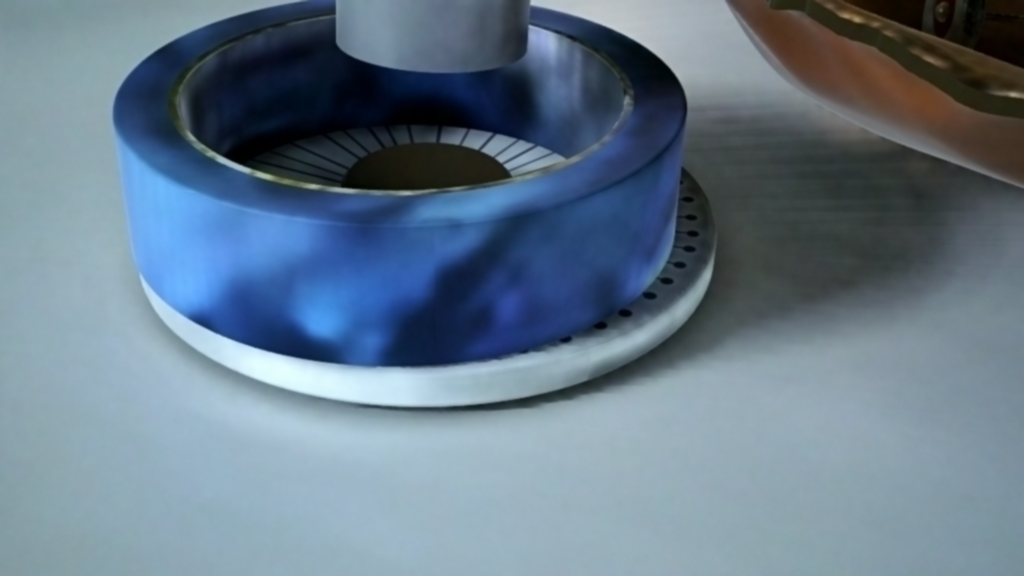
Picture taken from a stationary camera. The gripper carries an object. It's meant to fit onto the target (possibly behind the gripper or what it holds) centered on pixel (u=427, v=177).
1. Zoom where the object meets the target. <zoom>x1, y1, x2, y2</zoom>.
<zoom>250, 0, 650, 400</zoom>
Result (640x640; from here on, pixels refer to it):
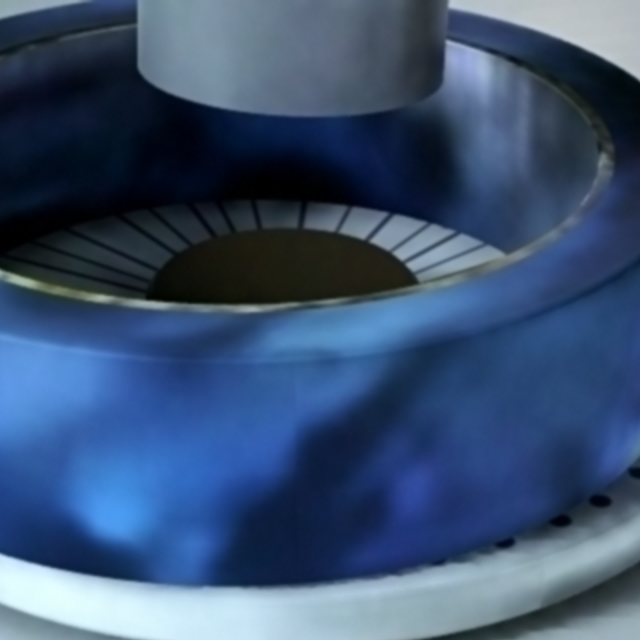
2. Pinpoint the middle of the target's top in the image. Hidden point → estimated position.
(284, 284)
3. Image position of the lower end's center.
(291, 68)
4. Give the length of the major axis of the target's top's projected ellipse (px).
280
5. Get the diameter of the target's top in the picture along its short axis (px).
127
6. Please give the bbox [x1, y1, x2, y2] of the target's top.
[143, 223, 423, 351]
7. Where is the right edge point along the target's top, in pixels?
(423, 283)
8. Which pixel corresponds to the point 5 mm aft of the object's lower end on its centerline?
(293, 20)
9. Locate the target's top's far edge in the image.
(284, 223)
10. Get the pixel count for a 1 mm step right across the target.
9.4
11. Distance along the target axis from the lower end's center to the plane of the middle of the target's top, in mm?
22.7 mm
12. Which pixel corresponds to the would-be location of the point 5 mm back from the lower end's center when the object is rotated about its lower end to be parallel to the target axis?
(290, 22)
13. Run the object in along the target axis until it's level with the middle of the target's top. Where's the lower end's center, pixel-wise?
(293, 266)
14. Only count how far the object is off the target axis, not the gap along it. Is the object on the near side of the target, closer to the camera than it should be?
No
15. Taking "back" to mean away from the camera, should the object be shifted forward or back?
forward
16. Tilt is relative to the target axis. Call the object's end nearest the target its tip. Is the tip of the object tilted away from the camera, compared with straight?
No
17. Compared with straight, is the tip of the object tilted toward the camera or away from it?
The tip is tilted 5° toward the camera.
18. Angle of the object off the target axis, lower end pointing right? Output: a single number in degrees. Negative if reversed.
-3
